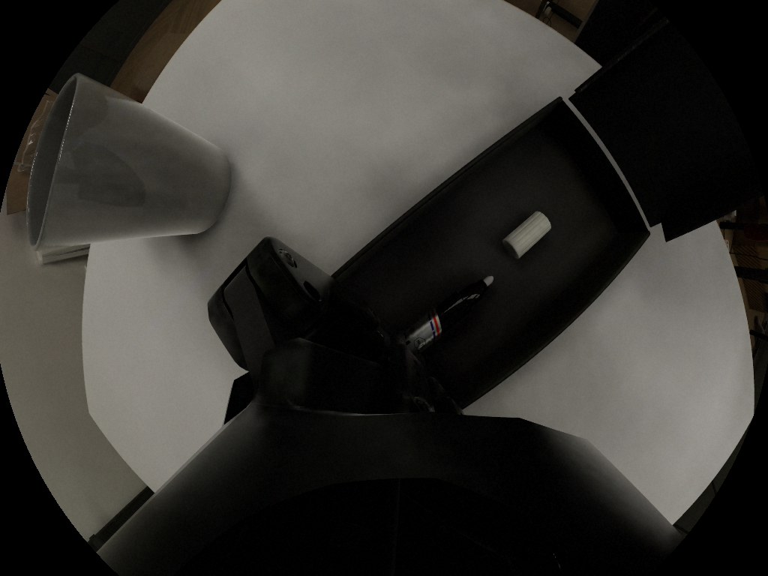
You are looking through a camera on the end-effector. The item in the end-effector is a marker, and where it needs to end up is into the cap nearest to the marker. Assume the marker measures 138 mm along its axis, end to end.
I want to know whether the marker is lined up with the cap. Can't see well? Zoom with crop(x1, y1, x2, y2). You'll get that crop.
crop(430, 220, 530, 320)
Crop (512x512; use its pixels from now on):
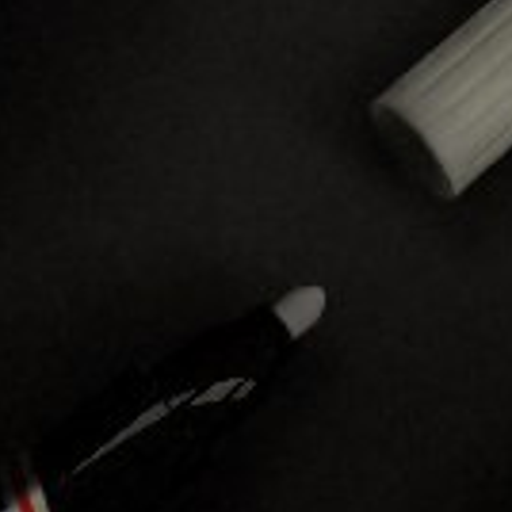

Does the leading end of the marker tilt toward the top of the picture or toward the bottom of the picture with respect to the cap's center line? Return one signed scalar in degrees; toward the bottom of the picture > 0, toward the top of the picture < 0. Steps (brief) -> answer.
Leading end at (323, 289)
30 mm back along its center line: (111, 466)
If it were straight, that would be at (110, 465)
The difference has a component of 1.5 px toward the bottom of the picture
At about 9.23 px/mm, that's 1.5 / 9.23 = 0.2 mm
Its tail end leans asin(0.2 / 30) = 0° that way
Answer: 0

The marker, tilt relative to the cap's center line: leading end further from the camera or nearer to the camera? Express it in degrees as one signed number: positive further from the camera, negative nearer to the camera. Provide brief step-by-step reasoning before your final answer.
If it were straight, the marker would be seen about 80° from end-on
It's seen about 81° from end-on
Its tail end leans 81 - 80 = 1° further from the camera, so its leading end points nearer to the camera
Answer: -1
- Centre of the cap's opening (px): (409, 152)
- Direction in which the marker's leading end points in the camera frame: [0.75, -0.63, -0.18]
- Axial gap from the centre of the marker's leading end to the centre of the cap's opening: 17.0 mm
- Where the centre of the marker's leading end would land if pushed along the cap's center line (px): (436, 191)
